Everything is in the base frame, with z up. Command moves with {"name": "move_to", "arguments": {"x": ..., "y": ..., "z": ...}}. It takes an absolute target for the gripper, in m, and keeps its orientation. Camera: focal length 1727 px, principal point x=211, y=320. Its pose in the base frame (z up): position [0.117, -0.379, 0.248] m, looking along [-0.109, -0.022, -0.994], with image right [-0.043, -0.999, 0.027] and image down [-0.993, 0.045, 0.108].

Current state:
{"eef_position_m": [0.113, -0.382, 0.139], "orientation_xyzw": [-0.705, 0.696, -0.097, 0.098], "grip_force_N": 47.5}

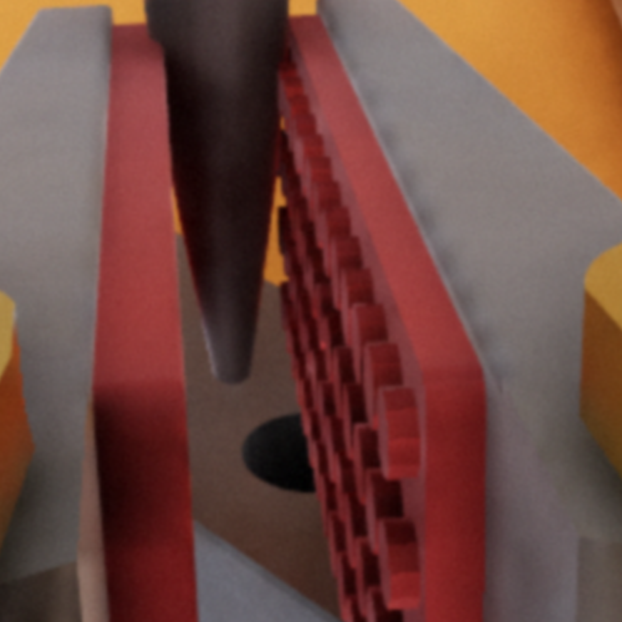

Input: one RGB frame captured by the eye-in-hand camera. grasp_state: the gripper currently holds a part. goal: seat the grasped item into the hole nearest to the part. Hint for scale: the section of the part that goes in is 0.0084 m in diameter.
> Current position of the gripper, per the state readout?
[0.113, -0.382, 0.139]

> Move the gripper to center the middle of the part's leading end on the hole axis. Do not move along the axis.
{"name": "move_to", "arguments": {"x": 0.114, "y": -0.388, "z": 0.136}}
